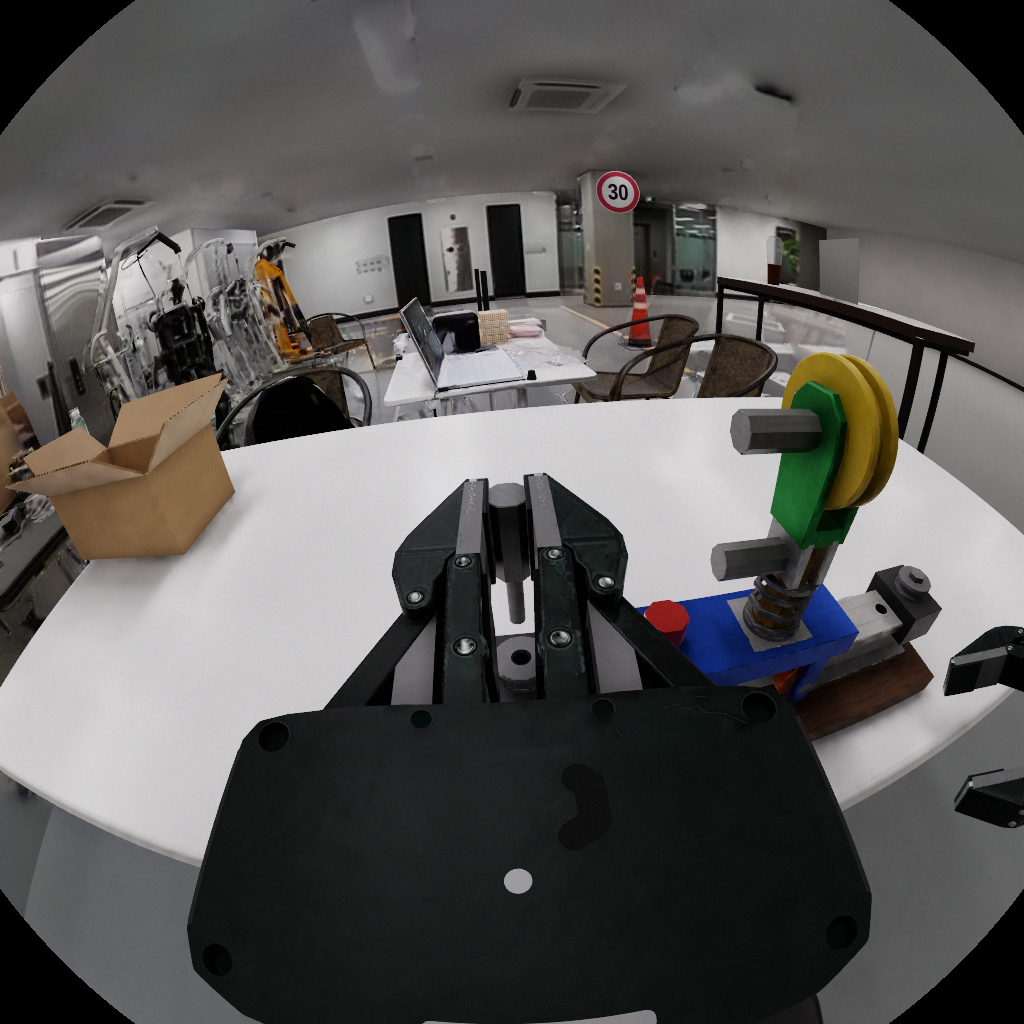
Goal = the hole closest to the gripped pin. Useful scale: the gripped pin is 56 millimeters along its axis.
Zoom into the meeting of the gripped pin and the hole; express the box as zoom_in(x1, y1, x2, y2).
zoom_in(460, 560, 590, 690)
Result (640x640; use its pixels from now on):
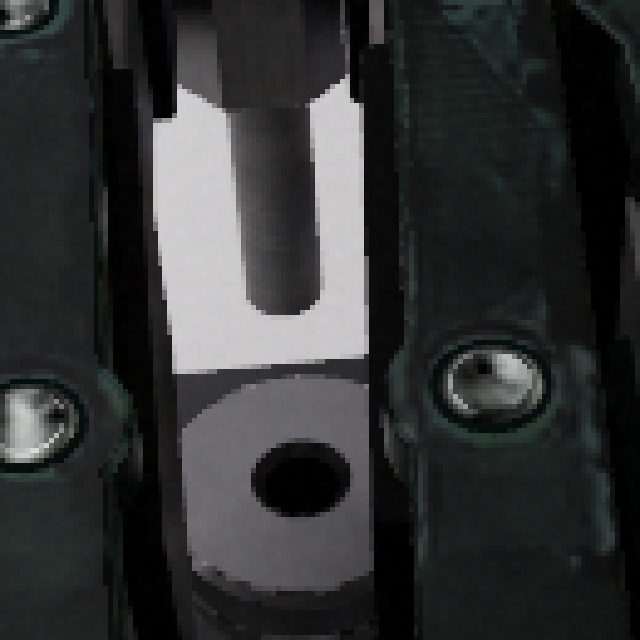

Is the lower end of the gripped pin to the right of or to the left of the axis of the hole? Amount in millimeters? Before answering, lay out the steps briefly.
Bottom at (284, 296), hole at (301, 478)
Gap along the axis ≈ 23.9 mm
Pushed straight in, it lands at (302, 483)
Its miss has a component of 0.9 px right
Scale that way ≈ 11.76 px/mm
Offset = 0.9 / 11.76 = 0.1 mm
Final answer: Right, 0.1 mm

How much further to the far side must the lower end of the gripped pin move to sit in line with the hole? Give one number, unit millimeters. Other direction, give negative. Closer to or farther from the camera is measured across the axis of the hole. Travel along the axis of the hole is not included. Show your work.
Bottom at (284, 296), hole at (301, 478)
Gap along the axis ≈ 23.9 mm
Pushed straight in, it lands at (302, 483)
Its miss has a component of 4.4 px to the near side
Scale that way ≈ 9.1 px/mm
Offset = 4.4 / 9.1 = 0.5 mm
Final answer: +0.5
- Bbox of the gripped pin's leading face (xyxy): [246, 267, 323, 324]
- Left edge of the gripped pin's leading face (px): (246, 299)
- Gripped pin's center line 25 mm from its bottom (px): (263, 55)
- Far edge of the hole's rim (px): (298, 446)
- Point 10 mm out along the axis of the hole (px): (294, 405)
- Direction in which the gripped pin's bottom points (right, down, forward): [0.07, 0.83, 0.55]
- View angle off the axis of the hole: 38°
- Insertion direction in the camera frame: [0.07, 0.84, 0.54]
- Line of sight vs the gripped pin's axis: 43°
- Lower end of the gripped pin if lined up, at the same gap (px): (283, 291)
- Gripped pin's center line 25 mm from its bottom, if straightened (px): (262, 53)
